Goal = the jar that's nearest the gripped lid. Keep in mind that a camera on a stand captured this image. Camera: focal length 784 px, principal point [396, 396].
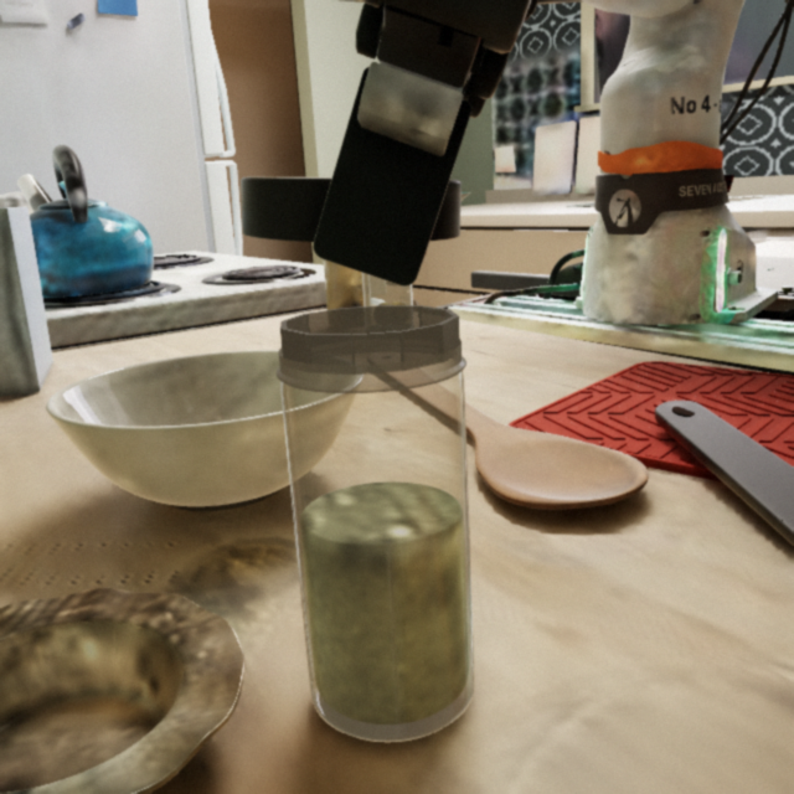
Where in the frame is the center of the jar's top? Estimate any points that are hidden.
[368, 317]

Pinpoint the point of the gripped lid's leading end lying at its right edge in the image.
[459, 235]

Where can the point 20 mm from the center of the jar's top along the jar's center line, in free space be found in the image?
[363, 235]

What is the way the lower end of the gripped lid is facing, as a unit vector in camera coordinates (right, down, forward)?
[-0.01, 0.96, 0.27]

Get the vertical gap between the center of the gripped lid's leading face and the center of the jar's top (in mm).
21

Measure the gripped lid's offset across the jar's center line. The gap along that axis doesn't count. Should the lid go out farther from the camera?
Yes

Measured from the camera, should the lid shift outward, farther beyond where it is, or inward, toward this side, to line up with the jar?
Outward

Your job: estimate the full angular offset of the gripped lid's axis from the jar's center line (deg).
4
